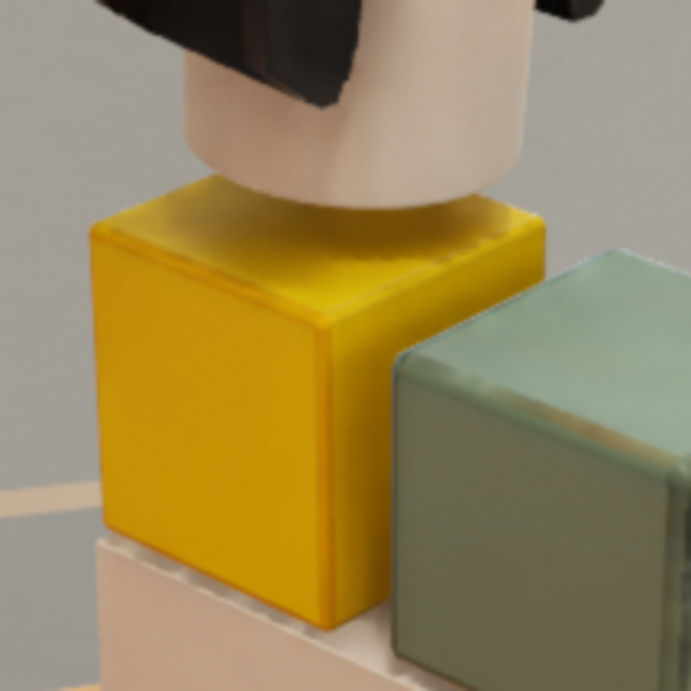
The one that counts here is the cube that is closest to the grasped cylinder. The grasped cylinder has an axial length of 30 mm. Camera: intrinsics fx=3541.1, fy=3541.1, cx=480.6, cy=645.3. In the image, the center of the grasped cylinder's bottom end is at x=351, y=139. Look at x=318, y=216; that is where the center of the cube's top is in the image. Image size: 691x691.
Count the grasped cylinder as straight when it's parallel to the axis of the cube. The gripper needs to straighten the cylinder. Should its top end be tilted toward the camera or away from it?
away
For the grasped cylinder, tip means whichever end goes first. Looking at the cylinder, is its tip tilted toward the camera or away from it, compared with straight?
away
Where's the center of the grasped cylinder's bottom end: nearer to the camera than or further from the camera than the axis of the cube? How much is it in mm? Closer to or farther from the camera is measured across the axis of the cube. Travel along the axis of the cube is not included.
3 mm further
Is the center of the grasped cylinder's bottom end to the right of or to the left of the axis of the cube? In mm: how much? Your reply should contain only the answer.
3 mm right
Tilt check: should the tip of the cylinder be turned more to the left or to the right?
right
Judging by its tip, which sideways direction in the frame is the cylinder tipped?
Left
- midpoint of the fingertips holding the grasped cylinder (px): x=359, y=12
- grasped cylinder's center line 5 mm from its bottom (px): x=355, y=84
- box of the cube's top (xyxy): [81, 127, 553, 316]
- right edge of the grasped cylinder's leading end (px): x=520, y=149
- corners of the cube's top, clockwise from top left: x=81, y=218, x=314, y=127, x=553, y=214, x=323, y=316
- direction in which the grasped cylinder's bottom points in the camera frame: [-0.08, 0.85, 0.52]
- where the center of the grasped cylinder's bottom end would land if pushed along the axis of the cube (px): x=351, y=202
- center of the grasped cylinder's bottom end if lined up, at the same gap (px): x=318, y=153
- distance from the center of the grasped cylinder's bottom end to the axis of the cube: 4 mm
